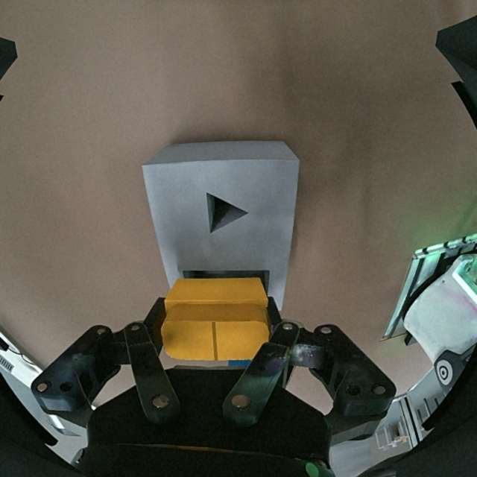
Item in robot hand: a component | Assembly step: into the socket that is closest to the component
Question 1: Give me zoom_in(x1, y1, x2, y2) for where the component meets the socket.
zoom_in(100, 230, 290, 420)
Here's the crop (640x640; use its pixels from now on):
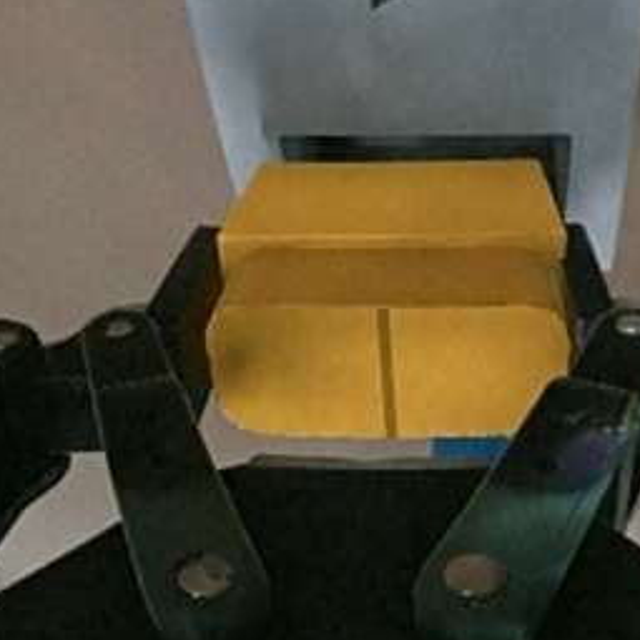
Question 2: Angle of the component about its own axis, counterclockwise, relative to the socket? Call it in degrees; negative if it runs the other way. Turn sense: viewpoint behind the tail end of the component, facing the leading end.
-1
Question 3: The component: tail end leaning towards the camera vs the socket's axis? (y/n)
Yes
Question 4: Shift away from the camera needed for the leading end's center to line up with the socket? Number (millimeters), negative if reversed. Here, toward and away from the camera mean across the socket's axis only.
-2
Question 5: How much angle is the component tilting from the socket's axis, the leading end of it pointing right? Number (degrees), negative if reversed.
0
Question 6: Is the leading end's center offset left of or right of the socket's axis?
Left
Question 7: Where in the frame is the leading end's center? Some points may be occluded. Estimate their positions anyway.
[400, 227]
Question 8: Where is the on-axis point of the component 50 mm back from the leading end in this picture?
[389, 353]
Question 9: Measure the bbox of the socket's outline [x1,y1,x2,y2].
[277, 133, 572, 236]
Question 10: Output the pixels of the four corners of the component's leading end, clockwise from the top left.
[257, 162], [540, 158], [537, 284], [271, 287]
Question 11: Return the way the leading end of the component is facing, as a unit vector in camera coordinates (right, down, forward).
[-0.04, -0.20, 0.98]
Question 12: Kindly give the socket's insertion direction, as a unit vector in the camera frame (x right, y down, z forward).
[0.01, -0.56, 0.83]
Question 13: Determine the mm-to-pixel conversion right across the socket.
4.3
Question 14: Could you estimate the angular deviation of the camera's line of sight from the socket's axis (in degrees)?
45 degrees
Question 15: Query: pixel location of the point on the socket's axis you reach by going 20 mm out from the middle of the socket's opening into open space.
[423, 256]
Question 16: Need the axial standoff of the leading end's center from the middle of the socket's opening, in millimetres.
10 mm
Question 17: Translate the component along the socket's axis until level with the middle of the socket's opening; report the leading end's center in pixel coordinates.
[403, 194]
